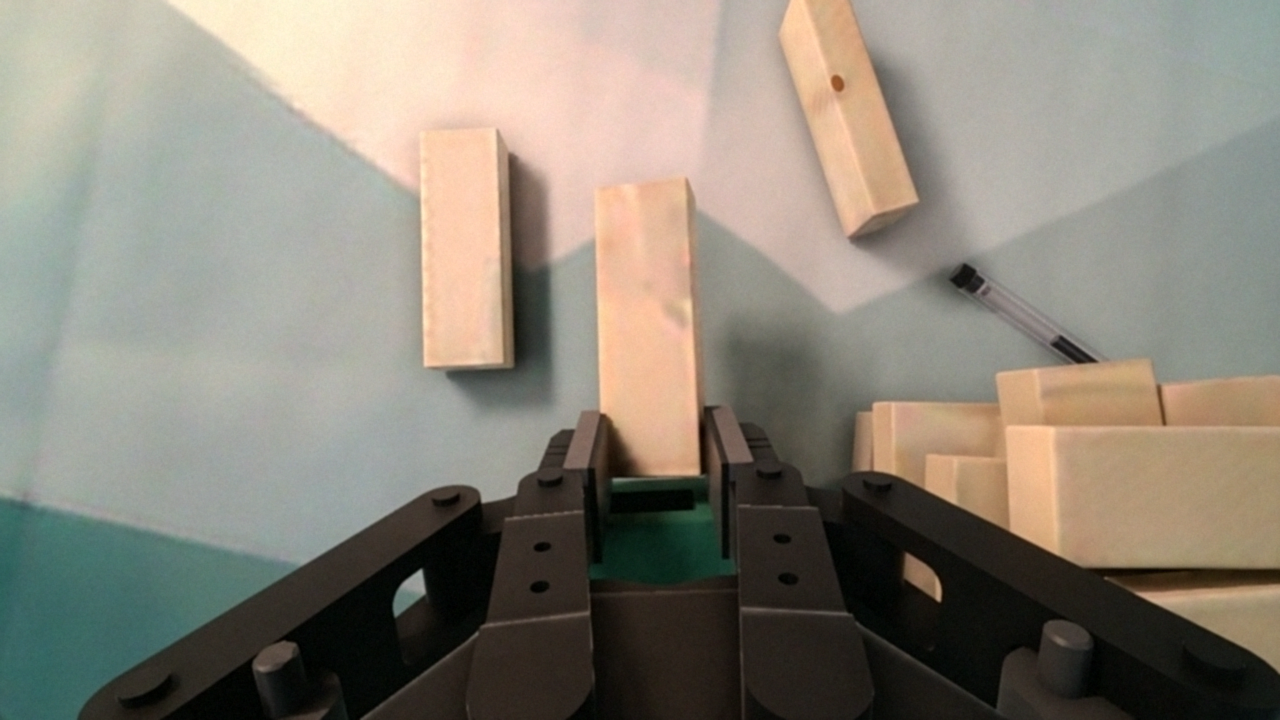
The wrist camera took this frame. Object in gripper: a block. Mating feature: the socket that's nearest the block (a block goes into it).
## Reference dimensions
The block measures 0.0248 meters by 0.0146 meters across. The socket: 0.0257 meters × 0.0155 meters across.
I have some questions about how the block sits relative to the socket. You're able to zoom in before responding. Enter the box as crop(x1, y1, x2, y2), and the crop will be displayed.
crop(470, 180, 920, 630)
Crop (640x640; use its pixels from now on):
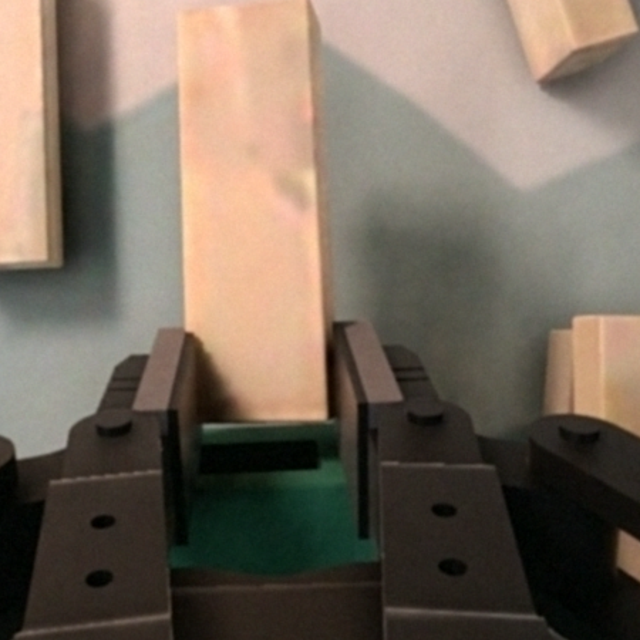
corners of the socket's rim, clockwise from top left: x=178, y=445, x=315, y=439, x=323, y=469, x=171, y=475
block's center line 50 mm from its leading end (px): x=255, y=146
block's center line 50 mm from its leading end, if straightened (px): x=253, y=137
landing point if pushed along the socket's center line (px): x=267, y=455
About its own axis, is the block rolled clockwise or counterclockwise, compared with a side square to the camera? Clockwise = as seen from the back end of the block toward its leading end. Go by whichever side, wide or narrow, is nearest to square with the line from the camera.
clockwise
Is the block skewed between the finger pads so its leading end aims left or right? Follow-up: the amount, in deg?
0 degrees
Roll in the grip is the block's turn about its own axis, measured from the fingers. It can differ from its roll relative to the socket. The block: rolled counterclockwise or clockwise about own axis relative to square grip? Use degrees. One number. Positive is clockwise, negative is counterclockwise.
12
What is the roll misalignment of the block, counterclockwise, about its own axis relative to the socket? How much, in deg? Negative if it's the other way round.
-13
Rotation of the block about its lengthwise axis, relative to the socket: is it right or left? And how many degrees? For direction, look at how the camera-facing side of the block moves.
left, 13 degrees
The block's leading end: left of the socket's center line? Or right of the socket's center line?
right
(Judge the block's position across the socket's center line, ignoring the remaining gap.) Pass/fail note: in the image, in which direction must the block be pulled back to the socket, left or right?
Left
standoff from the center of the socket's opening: 6 mm
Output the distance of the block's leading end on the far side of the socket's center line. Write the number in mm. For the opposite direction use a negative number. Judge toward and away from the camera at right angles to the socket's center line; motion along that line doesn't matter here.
0
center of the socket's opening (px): x=247, y=456
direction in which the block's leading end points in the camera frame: [0.04, 0.99, -0.13]
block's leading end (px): x=265, y=420
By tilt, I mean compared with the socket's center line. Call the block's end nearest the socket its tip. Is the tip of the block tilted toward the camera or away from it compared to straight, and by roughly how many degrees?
Toward the camera, 14°
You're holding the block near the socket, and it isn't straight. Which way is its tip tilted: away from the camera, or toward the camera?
toward
